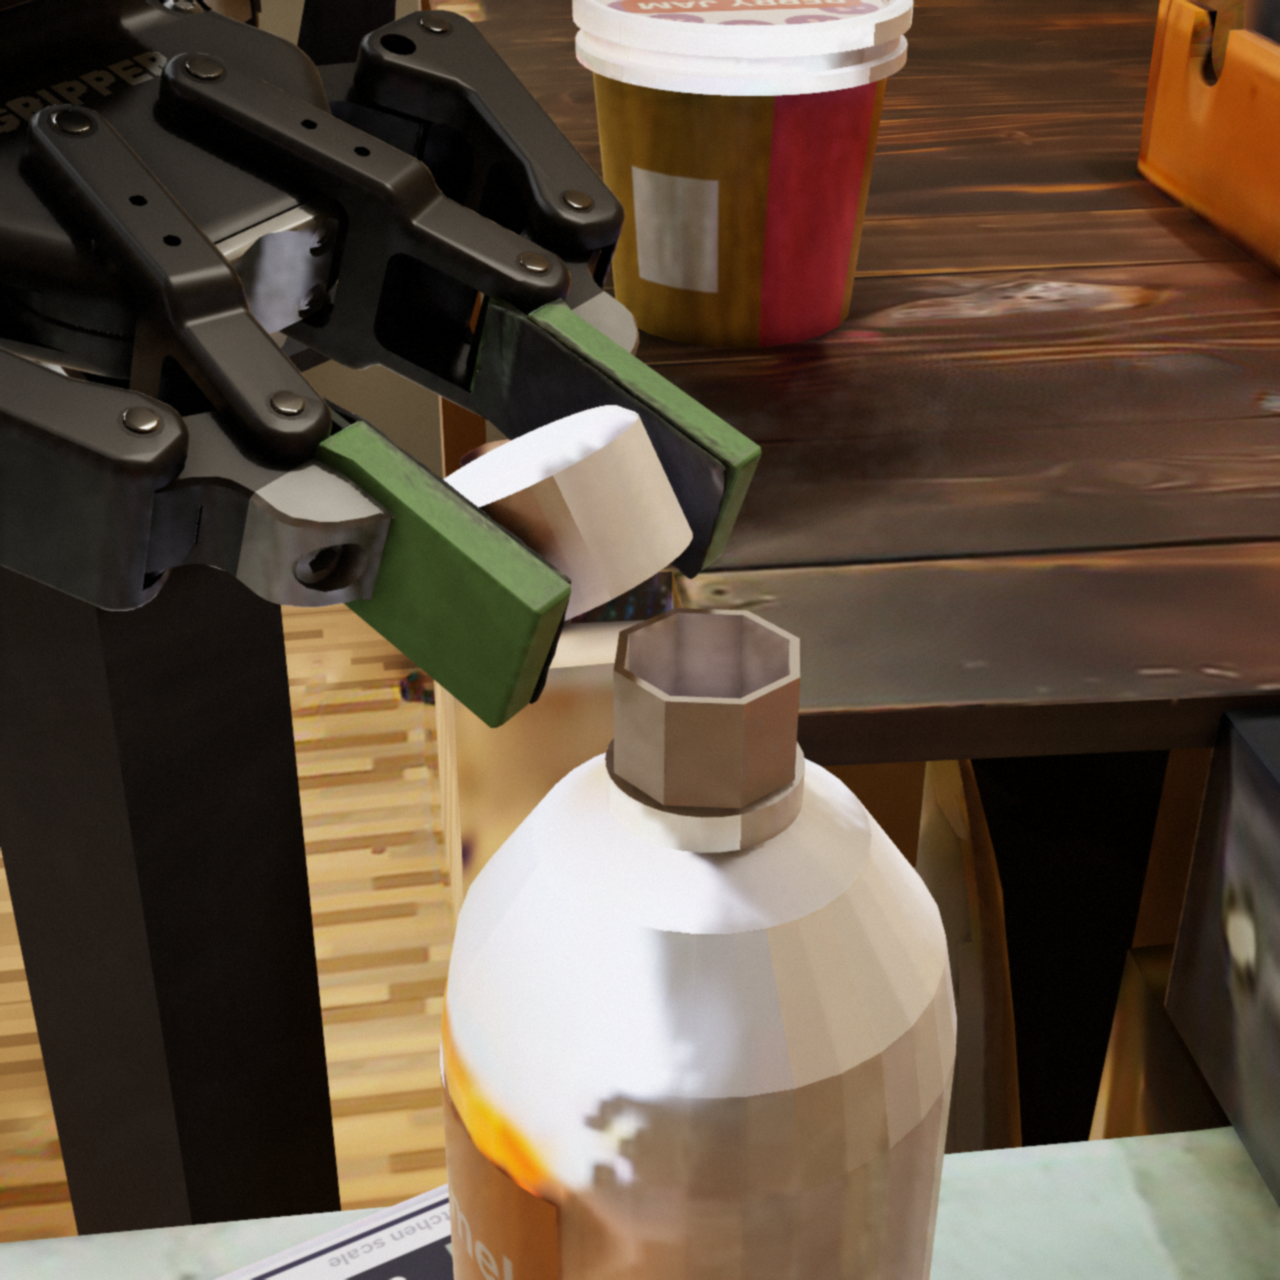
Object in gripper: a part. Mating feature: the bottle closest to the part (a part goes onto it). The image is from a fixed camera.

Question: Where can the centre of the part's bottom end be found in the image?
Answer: (585, 582)

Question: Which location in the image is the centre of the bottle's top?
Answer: (707, 654)

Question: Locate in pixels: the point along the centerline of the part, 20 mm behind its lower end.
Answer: (524, 454)

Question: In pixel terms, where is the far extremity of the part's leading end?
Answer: (599, 549)

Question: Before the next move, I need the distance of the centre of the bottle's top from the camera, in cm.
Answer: 26.6 cm

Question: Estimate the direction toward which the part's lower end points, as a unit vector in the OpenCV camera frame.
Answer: [0.41, 0.87, 0.26]

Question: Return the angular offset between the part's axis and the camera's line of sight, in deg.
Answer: 77.3°

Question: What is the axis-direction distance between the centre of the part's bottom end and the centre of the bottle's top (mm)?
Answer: 8 mm

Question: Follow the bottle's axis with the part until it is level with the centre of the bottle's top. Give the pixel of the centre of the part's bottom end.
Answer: (585, 634)

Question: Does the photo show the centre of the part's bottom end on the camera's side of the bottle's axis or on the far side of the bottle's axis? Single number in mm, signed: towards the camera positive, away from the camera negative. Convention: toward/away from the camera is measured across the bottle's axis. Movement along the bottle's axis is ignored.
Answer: -5

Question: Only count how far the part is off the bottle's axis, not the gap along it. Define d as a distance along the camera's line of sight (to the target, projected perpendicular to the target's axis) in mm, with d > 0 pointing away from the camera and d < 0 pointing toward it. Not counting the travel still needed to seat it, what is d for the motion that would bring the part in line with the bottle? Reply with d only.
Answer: -5

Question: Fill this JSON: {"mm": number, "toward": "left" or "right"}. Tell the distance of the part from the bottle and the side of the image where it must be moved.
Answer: {"mm": 17, "toward": "right"}

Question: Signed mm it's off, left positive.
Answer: 17 mm

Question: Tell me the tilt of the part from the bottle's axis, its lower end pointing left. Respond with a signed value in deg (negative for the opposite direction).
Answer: -24.7

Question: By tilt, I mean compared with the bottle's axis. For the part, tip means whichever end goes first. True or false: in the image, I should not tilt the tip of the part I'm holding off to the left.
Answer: False

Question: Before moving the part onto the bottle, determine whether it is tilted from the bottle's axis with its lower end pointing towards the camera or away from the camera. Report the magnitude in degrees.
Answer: Towards, 13.6°

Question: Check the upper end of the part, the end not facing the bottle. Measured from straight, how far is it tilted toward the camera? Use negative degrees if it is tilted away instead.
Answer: -13.6°
